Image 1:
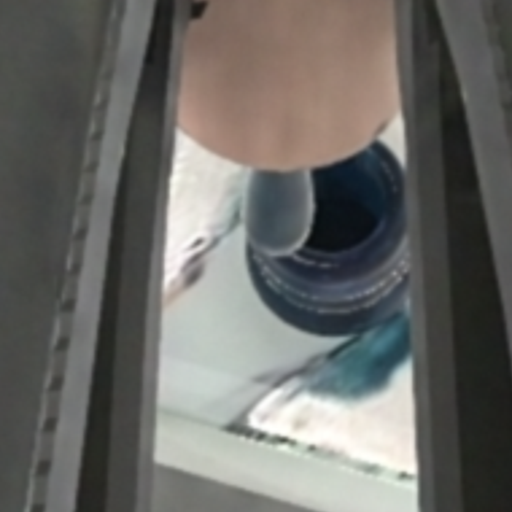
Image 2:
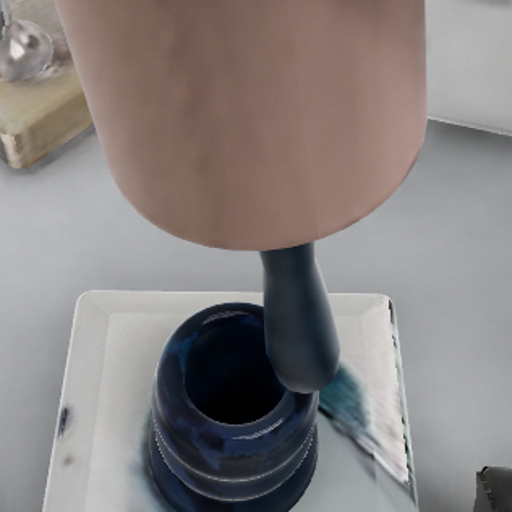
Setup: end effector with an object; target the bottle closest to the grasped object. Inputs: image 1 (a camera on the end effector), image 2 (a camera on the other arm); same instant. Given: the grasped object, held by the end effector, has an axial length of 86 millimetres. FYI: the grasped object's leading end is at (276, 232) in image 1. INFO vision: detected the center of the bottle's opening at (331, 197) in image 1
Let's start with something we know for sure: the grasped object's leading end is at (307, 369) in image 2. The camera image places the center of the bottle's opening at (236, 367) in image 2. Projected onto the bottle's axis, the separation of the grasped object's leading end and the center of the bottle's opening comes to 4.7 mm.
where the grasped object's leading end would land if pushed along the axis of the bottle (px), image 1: (279, 251)
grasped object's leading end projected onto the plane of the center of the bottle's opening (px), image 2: (302, 401)

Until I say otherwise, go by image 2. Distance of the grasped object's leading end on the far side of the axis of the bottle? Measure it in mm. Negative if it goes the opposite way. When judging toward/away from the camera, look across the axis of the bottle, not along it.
-2

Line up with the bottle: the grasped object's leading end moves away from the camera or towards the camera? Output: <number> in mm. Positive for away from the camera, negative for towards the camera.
2
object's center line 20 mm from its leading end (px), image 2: (275, 181)

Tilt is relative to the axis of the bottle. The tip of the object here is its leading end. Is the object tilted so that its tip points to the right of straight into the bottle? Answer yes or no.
yes
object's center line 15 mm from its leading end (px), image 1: (280, 129)

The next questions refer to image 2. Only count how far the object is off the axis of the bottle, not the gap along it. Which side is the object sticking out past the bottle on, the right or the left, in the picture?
right
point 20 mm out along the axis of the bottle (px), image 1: (325, 99)
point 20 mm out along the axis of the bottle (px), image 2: (241, 199)

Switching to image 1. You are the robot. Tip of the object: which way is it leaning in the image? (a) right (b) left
b

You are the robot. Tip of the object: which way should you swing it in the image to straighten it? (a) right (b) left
a
